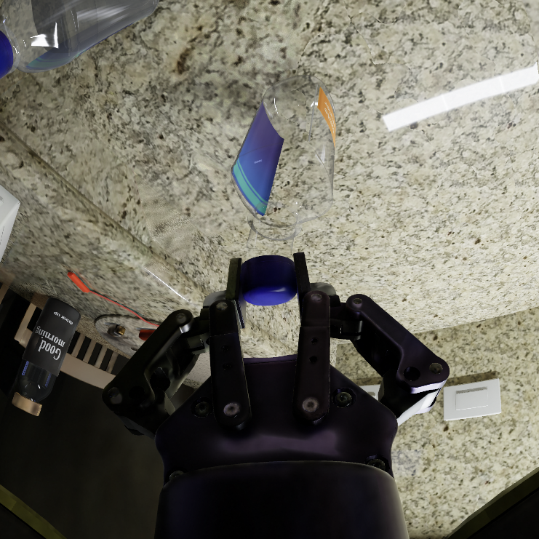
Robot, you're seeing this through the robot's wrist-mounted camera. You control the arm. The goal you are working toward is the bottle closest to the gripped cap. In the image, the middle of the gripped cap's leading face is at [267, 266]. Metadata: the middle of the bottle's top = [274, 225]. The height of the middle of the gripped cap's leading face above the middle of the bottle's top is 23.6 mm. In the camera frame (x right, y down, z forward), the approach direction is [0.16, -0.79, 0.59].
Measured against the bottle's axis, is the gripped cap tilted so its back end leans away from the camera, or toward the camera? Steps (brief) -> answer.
Leading end at [267, 266]
10 mm back along its center line: [268, 283]
If it were straight, that would be at [264, 281]
The difference has a component of 1.1 px away from the camera
At about 0.91 px/mm, that's 1.1 / 0.91 = 1.2 mm
Its back end leans asin(1.2 / 10) = 7° that way, so its leading end points toward the camera
=> Away
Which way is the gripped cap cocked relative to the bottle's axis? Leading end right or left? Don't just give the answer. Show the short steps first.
Leading end at [267, 266]
10 mm back along its center line: [268, 283]
If it were straight, that would be at [264, 281]
The difference has a component of 4.7 px right
At about 1.82 px/mm, that's 4.7 / 1.82 = 2.6 mm
Its back end leans asin(2.6 / 10) = 15° that way, so its leading end points left
=> Left
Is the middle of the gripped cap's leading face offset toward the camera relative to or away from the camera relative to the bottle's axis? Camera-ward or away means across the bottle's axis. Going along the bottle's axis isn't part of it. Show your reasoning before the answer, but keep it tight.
Leading end at [267, 266], bottle at [274, 225]
Gap along the axis ≈ 23.6 mm
Pushed straight on, it lands at [274, 234]
Its miss has a component of 9.4 px away from the camera
Scale that way ≈ 1.07 px/mm
Offset = 9.4 / 1.07 = 8.8 mm
=> Away
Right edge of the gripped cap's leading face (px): [294, 266]
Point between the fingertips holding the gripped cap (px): [268, 268]
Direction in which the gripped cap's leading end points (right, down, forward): [-0.08, -0.88, 0.46]
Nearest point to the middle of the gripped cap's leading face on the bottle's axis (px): [267, 257]
